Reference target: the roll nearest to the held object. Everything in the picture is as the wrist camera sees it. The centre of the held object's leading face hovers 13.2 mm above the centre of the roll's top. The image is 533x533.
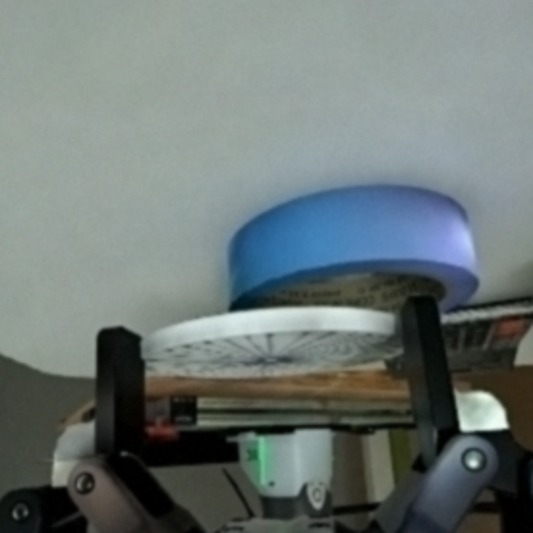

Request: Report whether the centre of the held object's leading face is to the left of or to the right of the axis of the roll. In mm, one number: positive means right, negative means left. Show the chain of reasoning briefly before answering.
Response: Leading end at (273, 341), roll at (347, 308)
Gap along the axis ≈ 13.2 mm
Pushed straight on, it lands at (271, 309)
Its miss has a component of 75.5 px left
Scale that way ≈ 2.5 px/mm
Offset = 75.5 / 2.5 = 30.2 mm
=> -30.2

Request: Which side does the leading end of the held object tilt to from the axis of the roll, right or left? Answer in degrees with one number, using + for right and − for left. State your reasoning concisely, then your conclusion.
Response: Leading end at (273, 341)
10 mm back along its center line: (275, 367)
If it were straight, that would be at (275, 367)
The difference has a component of 0.2 px right
At about 2.57 px/mm, that's 0.2 / 2.57 = 0.1 mm
Its tail end leans asin(0.1 / 10) = 1° that way, so its leading end points left
=> -1

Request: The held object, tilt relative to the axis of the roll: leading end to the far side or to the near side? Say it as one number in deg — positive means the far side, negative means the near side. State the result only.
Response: -1

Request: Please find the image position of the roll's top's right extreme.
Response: (473, 296)

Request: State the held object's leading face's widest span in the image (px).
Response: 273 px

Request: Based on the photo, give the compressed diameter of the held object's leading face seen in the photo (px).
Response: 56 px

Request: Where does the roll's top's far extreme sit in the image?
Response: (341, 335)

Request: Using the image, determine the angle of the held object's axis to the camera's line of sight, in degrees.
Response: 79 degrees

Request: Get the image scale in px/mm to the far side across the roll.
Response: 0.7
